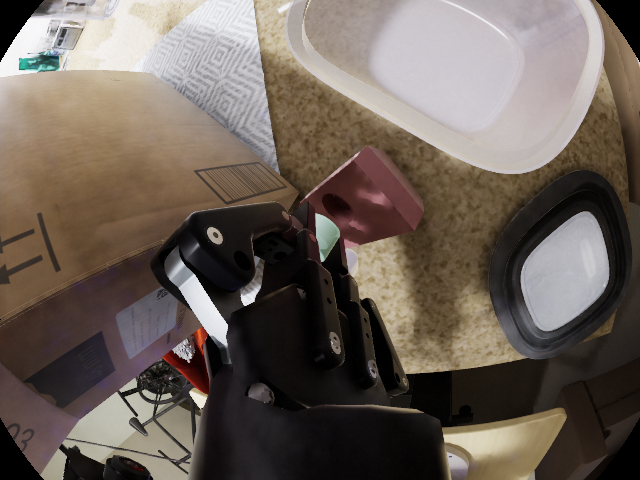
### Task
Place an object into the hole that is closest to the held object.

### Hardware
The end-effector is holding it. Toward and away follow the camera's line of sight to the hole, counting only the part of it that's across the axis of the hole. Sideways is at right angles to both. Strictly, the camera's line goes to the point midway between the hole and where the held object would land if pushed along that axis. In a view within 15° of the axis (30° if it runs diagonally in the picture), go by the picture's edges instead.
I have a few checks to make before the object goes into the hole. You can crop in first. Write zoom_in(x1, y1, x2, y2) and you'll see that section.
zoom_in(290, 150, 390, 250)
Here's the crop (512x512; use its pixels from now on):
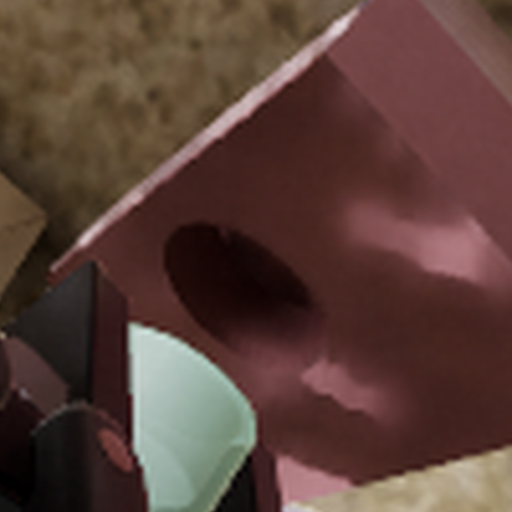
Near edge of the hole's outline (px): (279, 257)
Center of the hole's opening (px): (243, 299)
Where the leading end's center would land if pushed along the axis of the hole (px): (251, 298)
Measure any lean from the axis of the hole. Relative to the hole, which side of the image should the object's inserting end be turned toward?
Right
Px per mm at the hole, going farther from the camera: 3.9
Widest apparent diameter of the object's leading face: 192 px
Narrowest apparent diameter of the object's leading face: 85 px
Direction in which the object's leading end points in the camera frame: [0.52, -0.76, 0.39]
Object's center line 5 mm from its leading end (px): (154, 418)
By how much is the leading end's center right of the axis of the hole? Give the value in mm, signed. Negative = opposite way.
+0.7
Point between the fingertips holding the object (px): (126, 407)
